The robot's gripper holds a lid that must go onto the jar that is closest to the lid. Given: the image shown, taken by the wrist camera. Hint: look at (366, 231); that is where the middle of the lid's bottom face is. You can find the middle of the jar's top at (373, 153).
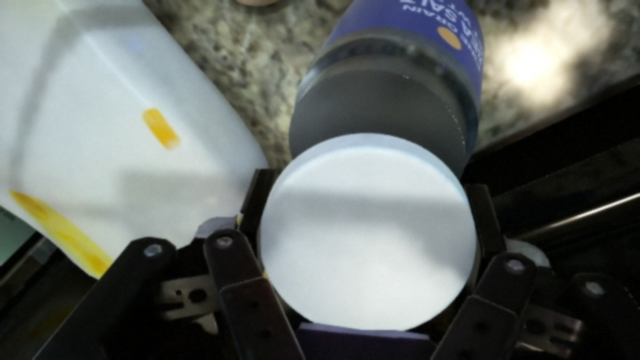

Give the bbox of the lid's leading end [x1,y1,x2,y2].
[264, 132, 471, 315]
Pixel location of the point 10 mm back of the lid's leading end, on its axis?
(366, 248)
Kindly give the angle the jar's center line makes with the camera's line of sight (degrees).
35 deg
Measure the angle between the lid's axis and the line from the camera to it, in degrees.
30 deg
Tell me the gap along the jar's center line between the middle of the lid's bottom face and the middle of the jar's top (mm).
18.1 mm
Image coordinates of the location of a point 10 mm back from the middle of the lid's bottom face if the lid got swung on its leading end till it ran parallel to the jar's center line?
(360, 253)
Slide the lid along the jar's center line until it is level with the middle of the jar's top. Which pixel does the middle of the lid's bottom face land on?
(375, 196)
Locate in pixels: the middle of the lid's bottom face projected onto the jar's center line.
(363, 186)
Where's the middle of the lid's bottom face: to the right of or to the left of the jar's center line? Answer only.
right
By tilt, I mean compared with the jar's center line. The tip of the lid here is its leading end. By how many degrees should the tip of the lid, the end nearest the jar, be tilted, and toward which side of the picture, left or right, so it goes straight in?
7° to the right
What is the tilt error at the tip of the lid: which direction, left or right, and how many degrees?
Left, 7°
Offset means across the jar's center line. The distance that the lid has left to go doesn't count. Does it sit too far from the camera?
Yes.
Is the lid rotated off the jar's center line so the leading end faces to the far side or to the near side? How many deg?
far side, 15 deg
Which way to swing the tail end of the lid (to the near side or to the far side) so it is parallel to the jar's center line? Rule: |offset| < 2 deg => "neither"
far side
